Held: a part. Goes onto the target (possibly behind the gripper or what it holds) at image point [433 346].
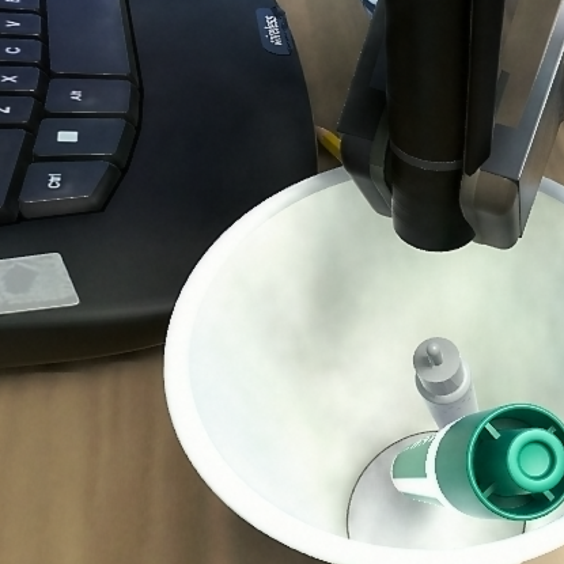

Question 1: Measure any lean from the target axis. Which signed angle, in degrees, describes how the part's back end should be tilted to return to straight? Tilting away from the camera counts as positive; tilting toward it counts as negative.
-3°

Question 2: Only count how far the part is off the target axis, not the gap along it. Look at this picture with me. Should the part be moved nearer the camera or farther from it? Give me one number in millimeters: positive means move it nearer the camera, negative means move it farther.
+3 mm
